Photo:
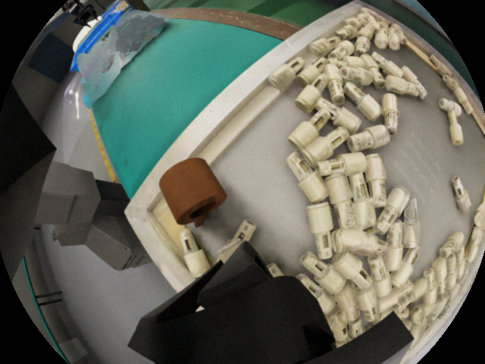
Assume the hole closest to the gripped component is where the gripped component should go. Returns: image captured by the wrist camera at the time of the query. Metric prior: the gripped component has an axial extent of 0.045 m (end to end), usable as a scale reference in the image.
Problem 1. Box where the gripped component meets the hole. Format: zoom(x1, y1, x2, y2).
zoom(150, 190, 250, 290)
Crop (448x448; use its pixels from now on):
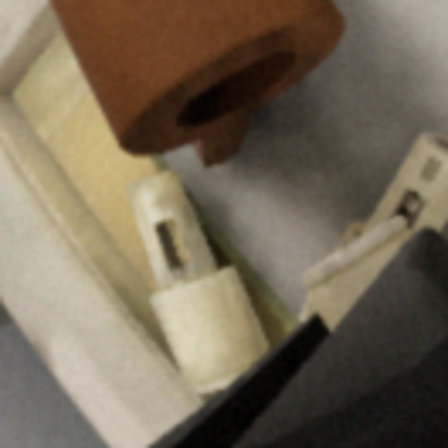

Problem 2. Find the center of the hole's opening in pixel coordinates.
(236, 90)

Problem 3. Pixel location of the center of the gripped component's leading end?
(349, 244)

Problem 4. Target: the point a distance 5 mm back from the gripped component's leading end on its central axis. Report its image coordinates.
(366, 271)

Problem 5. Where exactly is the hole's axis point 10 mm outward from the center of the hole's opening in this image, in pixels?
(269, 145)

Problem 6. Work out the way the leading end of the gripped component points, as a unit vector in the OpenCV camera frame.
[-0.55, -0.79, 0.26]

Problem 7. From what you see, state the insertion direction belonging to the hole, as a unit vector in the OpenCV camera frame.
[-0.55, -0.80, 0.26]

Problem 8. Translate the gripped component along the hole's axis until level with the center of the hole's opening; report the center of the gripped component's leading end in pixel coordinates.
(252, 87)

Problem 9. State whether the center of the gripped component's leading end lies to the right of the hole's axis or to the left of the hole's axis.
Right

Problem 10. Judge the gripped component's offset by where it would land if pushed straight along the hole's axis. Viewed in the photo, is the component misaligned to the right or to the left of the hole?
Right

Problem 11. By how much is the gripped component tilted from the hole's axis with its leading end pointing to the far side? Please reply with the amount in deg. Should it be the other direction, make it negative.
0

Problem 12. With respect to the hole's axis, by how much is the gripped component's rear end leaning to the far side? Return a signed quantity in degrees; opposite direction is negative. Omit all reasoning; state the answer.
0

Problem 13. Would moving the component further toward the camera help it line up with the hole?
Yes

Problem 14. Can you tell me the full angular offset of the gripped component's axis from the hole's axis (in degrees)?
0°
